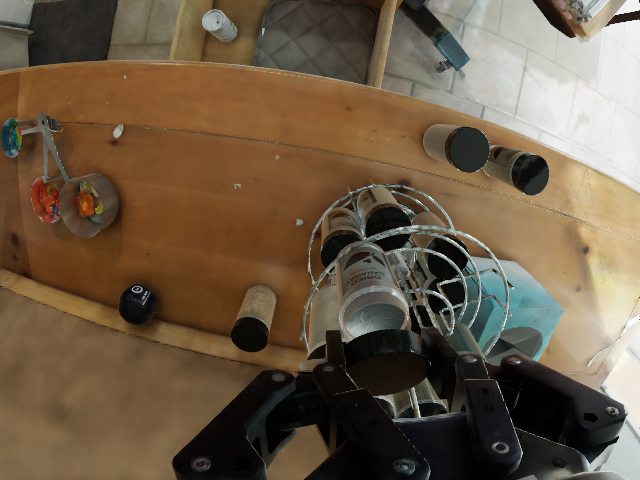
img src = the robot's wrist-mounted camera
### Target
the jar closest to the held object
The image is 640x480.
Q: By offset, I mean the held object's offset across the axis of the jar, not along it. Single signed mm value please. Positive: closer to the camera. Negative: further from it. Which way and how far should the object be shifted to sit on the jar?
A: -7.2
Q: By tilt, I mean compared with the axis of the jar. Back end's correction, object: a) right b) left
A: a
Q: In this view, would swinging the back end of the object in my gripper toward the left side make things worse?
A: Yes
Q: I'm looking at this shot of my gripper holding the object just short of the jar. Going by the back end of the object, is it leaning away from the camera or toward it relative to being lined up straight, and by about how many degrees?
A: Away from the camera, 16°
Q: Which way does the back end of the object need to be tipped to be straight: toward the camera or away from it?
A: The back end needs to be tipped toward the camera.
